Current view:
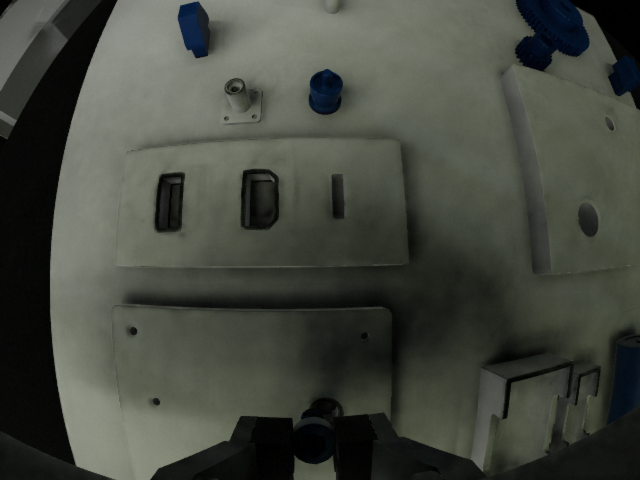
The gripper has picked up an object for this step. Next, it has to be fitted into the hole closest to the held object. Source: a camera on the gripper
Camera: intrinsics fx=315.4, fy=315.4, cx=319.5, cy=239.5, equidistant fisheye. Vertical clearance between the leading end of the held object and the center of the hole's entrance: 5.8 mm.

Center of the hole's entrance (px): (326, 412)
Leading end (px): (312, 418)
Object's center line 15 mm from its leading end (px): (312, 430)
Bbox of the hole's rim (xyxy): [313, 401, 338, 423]
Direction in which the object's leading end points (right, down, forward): [-0.04, 0.29, 0.96]
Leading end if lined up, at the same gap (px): (326, 419)
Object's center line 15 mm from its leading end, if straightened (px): (312, 438)
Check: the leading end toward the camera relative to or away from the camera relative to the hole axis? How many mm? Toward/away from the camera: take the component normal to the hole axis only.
Toward, 1 mm
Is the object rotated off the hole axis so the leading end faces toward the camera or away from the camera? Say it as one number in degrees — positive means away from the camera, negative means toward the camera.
10
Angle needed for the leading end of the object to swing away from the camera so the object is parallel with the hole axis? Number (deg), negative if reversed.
-10
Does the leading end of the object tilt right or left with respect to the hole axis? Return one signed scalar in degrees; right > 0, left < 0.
-1
